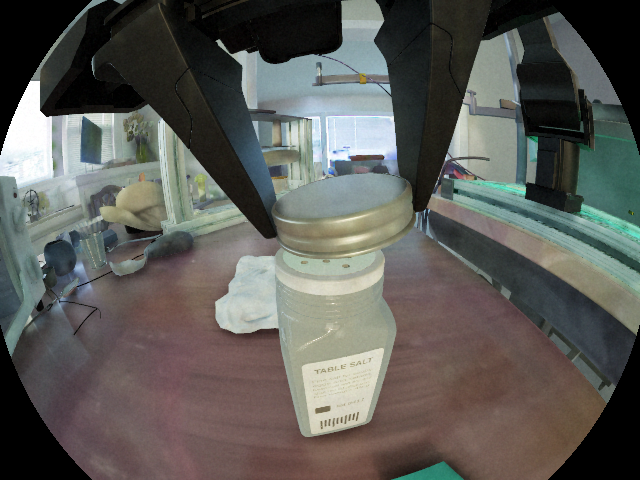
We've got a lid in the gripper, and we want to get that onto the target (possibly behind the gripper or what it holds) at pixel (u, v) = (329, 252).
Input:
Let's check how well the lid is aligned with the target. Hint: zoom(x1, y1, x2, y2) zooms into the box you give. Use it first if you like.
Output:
zoom(250, 130, 480, 360)
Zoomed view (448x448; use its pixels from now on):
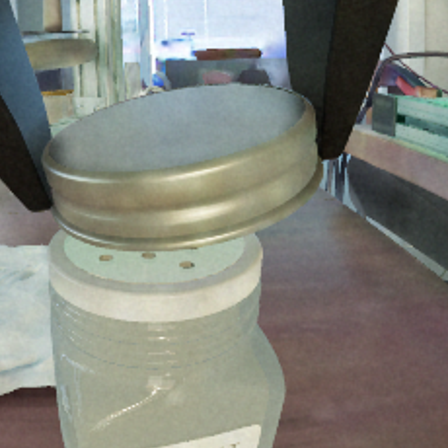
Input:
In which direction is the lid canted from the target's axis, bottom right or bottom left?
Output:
right
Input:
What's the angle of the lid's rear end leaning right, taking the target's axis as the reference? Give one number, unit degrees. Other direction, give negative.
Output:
-10
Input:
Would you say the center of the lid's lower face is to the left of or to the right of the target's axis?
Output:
right
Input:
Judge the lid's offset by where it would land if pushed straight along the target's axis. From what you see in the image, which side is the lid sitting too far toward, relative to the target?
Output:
The right
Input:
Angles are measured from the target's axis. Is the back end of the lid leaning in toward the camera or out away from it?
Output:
toward
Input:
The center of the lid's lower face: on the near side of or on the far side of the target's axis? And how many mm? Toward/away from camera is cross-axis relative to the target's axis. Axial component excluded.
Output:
near side, 4 mm
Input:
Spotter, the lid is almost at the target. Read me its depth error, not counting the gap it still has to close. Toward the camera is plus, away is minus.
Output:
+4 mm
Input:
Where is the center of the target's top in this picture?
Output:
[155, 238]
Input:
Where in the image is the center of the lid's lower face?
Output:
[185, 177]
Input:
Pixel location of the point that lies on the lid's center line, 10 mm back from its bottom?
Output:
[174, 120]
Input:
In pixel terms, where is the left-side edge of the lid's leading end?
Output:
[56, 200]
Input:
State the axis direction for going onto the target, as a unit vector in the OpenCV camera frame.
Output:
[0.03, 0.94, 0.35]
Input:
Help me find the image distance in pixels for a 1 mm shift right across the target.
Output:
5.5
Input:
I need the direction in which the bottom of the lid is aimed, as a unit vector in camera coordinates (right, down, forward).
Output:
[0.21, 0.86, 0.46]
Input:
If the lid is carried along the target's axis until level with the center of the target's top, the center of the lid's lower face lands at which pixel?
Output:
[185, 246]
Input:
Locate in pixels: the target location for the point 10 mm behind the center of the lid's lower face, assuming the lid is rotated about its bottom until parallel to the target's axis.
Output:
[185, 117]
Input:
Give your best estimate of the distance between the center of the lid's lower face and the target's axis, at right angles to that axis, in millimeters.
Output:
6 mm
